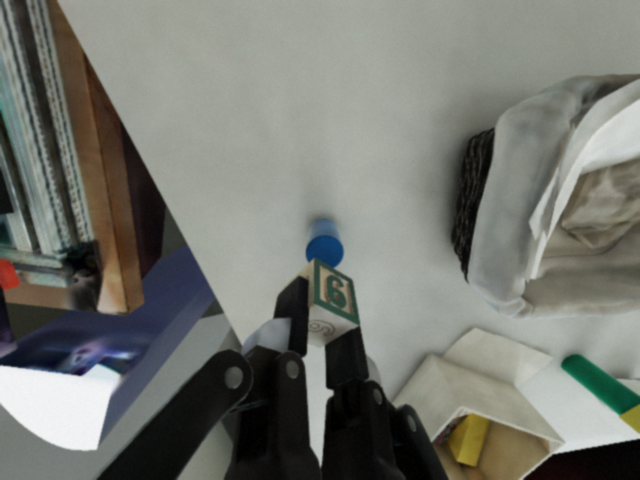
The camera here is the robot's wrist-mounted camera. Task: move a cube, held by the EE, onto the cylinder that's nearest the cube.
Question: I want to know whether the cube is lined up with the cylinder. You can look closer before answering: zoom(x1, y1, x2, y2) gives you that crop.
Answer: zoom(240, 220, 380, 360)
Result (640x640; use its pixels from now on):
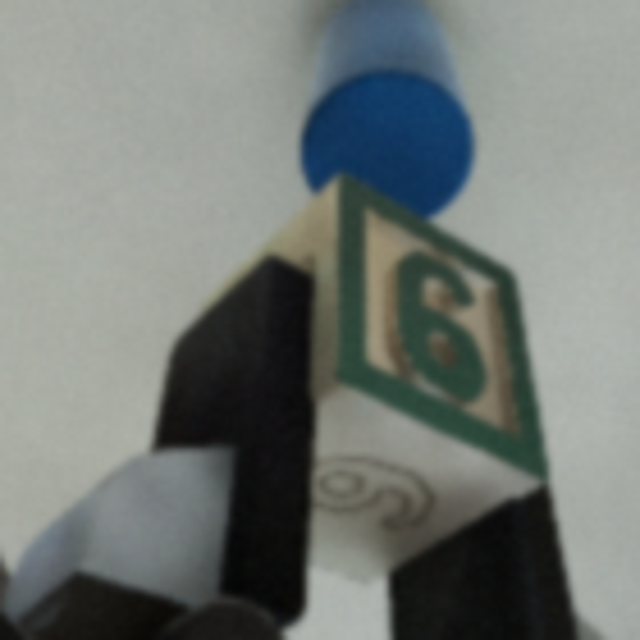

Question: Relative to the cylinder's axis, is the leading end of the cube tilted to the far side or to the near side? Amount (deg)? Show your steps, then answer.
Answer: Leading end at (357, 285)
30 mm back along its center line: (358, 496)
If it were straight, that would be at (353, 427)
The difference has a component of 79.7 px to the far side
At about 7.83 px/mm, that's 79.7 / 7.83 = 10.2 mm
Its rear end leans asin(10.2 / 30) = 20° that way, so its leading end points to the near side
So: 20 degrees to the near side

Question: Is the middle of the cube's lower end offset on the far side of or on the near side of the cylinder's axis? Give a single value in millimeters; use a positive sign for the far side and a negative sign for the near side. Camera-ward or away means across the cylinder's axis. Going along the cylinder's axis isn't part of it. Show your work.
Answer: Leading end at (357, 285), cylinder at (387, 154)
Gap along the axis ≈ 34.0 mm
Pushed straight on, it lands at (359, 184)
Its miss has a component of 29.6 px to the far side
Scale that way ≈ 5.56 px/mm
Offset = 29.6 / 5.56 = 5.3 mm
So: 5.3

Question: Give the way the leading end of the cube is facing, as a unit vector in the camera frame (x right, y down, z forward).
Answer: [-0.01, -0.61, 0.79]

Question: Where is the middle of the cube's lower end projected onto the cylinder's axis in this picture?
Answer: (391, 248)
